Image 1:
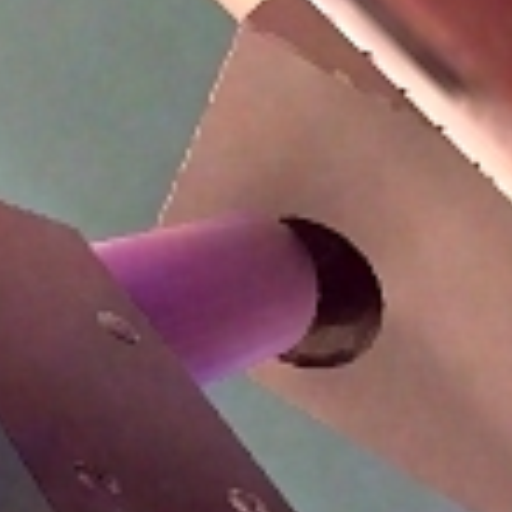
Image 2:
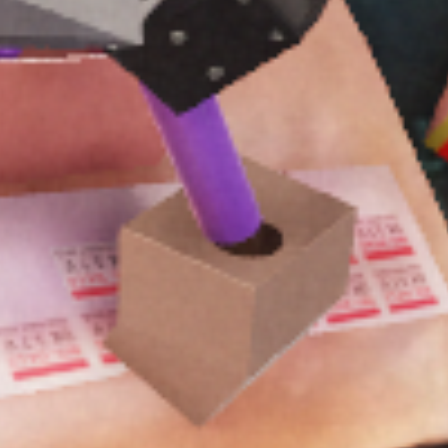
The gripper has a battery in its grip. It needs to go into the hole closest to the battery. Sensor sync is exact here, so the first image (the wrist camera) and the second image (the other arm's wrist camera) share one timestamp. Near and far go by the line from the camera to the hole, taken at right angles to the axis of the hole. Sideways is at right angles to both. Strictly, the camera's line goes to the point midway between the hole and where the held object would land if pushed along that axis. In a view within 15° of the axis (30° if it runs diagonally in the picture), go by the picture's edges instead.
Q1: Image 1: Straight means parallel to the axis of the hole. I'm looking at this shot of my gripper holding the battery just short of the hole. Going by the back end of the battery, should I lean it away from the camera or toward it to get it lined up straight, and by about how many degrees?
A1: Away from the camera, 14°
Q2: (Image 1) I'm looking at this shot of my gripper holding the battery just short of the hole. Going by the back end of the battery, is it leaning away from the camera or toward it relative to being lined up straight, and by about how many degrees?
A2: Toward the camera, 14°
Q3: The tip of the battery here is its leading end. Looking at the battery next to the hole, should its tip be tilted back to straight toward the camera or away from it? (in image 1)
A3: Its tip should be tilted back toward the camera.
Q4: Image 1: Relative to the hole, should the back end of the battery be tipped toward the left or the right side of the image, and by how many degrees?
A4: Toward the right side, 16 degrees
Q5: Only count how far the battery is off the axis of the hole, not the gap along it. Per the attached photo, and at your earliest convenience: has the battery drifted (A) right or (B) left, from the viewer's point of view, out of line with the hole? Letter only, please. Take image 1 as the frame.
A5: B
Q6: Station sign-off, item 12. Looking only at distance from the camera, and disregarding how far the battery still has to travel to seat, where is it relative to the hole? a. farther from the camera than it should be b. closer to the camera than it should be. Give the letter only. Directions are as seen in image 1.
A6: b
